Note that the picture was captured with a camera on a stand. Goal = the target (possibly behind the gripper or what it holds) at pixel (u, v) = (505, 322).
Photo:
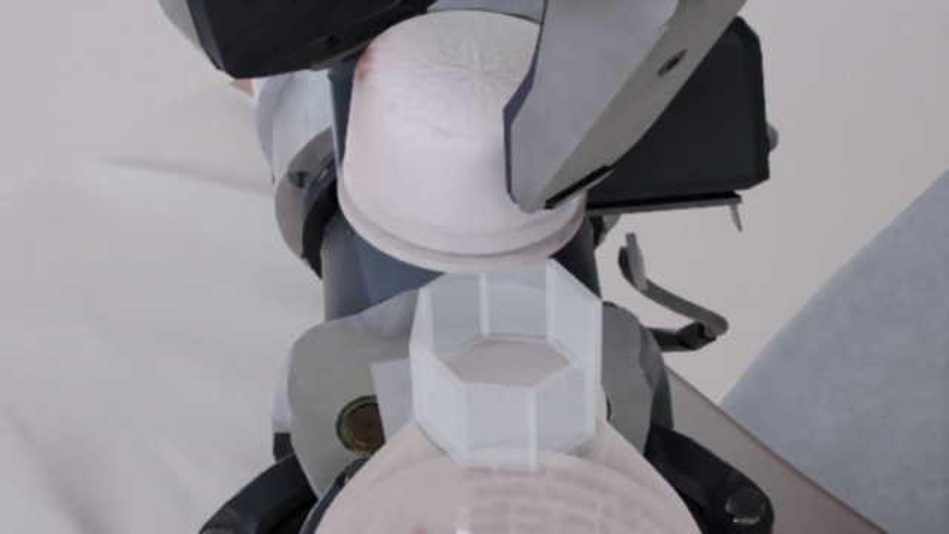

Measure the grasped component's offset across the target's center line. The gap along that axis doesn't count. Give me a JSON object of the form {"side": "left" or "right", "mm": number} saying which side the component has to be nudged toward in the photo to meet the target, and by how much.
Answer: {"side": "right", "mm": 5.4}

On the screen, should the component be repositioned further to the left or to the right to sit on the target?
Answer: It should be repositioned further to the right.

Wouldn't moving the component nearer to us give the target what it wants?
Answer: Yes

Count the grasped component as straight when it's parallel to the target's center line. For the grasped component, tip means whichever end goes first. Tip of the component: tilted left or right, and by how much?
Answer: Left by 6°

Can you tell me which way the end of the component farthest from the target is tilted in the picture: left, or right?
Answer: Right

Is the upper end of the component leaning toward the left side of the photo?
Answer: No

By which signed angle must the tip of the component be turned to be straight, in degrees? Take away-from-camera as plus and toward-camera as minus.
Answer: +6°
